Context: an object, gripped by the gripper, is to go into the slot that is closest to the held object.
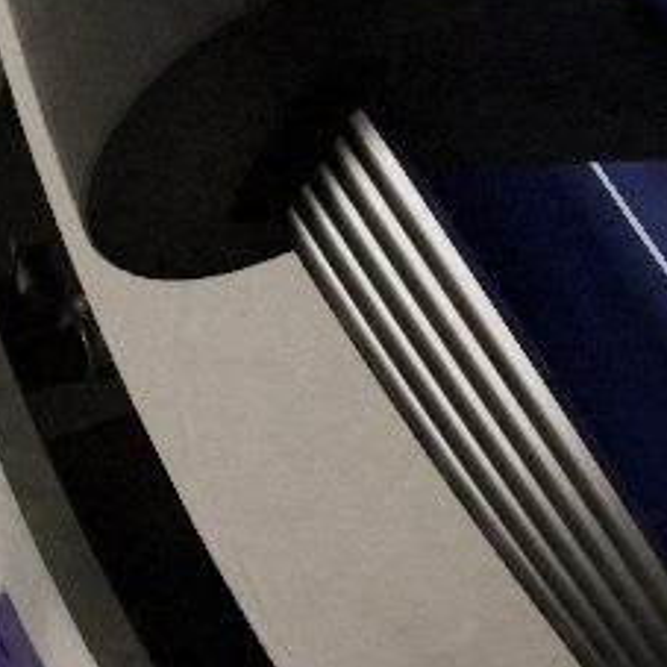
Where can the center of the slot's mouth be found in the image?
(297, 145)

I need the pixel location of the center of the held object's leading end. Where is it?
(315, 160)

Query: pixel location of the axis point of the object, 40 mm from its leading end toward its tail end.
(610, 596)

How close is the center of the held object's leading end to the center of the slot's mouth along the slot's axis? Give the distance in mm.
1.7 mm

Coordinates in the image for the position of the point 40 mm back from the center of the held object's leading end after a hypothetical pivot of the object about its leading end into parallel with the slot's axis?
(585, 613)

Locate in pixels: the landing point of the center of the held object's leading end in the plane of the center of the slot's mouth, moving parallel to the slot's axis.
(306, 145)

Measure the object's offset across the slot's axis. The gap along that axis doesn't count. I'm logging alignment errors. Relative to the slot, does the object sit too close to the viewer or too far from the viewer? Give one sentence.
It sits too far from the viewer.

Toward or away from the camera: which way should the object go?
Toward the camera
